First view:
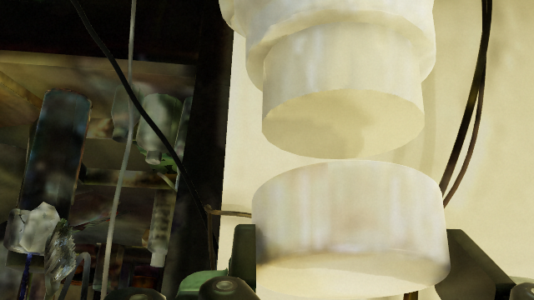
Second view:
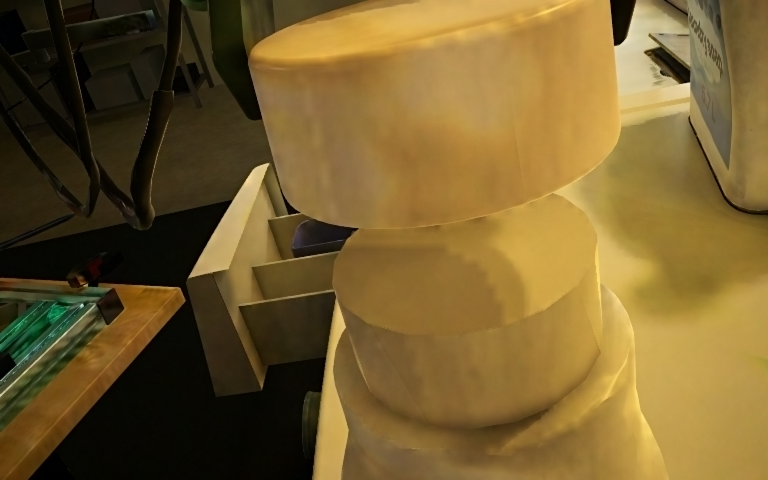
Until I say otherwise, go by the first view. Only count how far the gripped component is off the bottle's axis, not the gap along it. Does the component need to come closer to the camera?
Yes.
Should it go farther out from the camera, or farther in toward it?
Farther in toward the camera, 5 mm.
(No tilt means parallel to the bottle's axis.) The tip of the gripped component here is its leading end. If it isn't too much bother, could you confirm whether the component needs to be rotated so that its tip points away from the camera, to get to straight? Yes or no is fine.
No
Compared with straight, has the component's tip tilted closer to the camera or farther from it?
Farther from the camera.
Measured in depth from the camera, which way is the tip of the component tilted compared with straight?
Away from the camera
